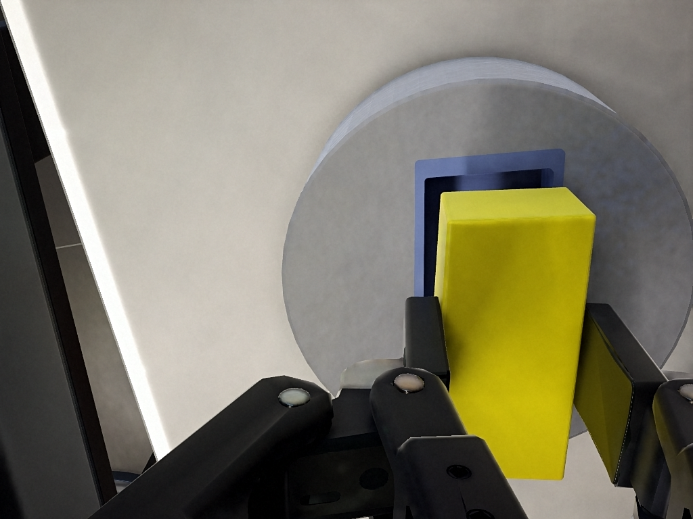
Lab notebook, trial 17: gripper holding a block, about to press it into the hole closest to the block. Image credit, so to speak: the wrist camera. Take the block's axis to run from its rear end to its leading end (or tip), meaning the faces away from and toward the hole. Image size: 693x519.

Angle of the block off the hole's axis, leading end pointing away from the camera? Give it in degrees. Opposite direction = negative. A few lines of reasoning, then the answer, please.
If it were straight, the block would be seen about 26° from end-on
It's seen about 23° from end-on
Its rear end leans 26 - 23 = 3° towards the camera, so its leading end points away from the camera
Final answer: 3
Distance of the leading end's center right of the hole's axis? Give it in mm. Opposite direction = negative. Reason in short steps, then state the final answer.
Leading end at (493,306), hole at (484,286)
Gap along the axis ≈ 12.7 mm
Pushed straight in, it lands at (488,285)
Its miss has a component of 4.3 px right
Scale that way ≈ 3.9 px/mm
Offset = 4.3 / 3.9 = 1.1 mm
Final answer: 1.1
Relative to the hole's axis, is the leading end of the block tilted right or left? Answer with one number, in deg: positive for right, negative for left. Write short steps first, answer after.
Leading end at (493,306)
20 mm back along its center line: (505,340)
If it were straight, that would be at (501,345)
The difference has a component of 4.3 px right
At about 4.62 px/mm, that's 4.3 / 4.62 = 0.9 mm
Its rear end leans asin(0.9 / 20) = 3° that way, so its leading end points left
Final answer: -3
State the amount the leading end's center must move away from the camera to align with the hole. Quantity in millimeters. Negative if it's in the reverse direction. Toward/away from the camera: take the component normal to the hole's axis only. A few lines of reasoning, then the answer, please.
Leading end at (493,306), hole at (484,286)
Gap along the axis ≈ 12.7 mm
Pushed straight in, it lands at (488,285)
Its miss has a component of 0.2 px towards the camera
Scale that way ≈ 3.51 px/mm
Offset = 0.2 / 3.51 = 0.1 mm
Final answer: 0.1
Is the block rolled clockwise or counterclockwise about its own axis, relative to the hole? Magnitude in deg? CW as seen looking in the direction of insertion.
Clockwise, 3 degrees
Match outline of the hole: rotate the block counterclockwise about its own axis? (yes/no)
Yes
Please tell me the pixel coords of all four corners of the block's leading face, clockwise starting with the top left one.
(440,184), (568,188), (540,419), (425,413)
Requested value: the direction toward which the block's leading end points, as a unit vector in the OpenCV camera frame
[0.05, -0.31, 0.95]
